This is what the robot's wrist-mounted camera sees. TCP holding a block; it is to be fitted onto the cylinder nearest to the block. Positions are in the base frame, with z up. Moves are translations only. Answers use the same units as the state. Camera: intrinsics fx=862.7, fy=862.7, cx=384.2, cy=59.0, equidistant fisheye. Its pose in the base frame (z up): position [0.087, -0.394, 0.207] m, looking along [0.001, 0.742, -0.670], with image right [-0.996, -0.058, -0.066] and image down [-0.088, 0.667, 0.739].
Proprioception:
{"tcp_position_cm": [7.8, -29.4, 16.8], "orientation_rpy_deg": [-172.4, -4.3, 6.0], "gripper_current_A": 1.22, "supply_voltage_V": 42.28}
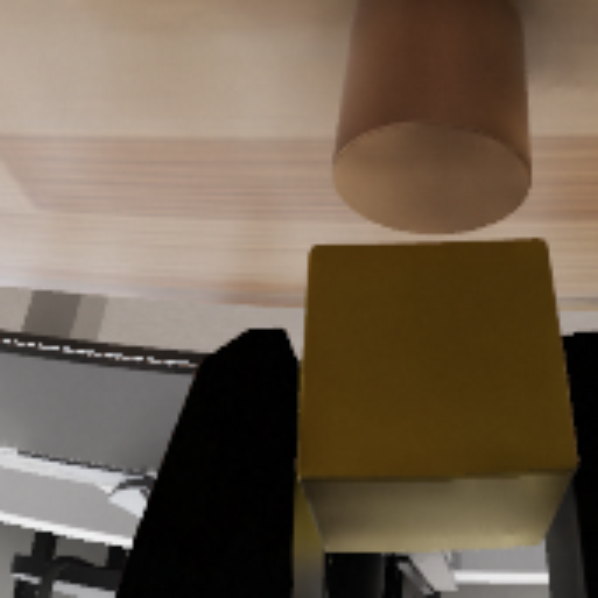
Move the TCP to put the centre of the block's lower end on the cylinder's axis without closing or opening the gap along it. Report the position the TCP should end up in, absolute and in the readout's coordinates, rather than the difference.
[7.8, -29.4, 16.8]
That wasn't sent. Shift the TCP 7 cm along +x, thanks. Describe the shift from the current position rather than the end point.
[7.0, 0.0, 0.0]
